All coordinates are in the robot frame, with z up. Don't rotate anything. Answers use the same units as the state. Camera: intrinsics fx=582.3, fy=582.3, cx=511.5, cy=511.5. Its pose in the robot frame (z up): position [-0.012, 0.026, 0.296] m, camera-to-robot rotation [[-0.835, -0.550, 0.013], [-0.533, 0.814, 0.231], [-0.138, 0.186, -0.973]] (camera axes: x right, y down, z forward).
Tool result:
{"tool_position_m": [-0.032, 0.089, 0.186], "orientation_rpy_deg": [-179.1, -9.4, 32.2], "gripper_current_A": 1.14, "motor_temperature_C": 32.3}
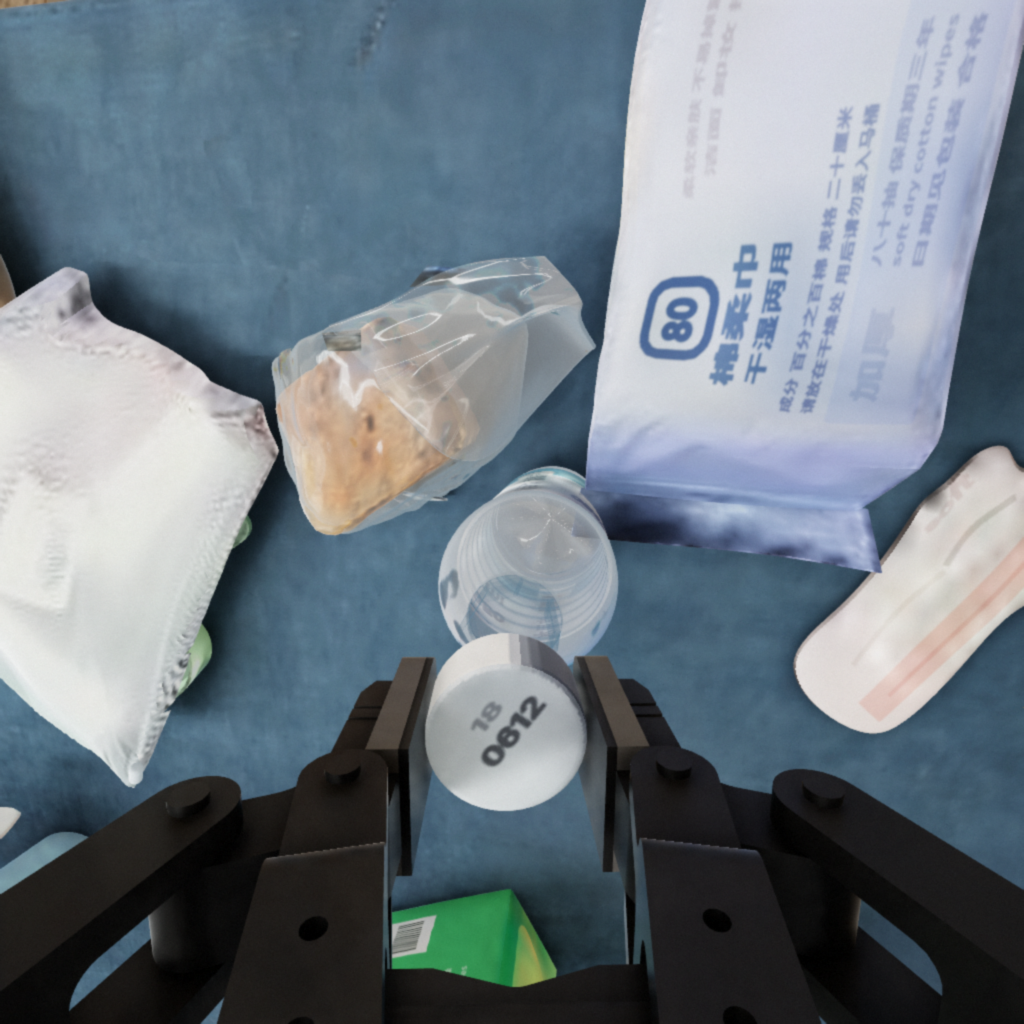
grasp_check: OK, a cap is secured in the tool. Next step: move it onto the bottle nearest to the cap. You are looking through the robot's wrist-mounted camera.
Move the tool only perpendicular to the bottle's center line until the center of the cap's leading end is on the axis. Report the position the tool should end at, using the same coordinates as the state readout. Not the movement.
[-0.028, 0.087, 0.186]
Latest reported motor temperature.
32.3 C
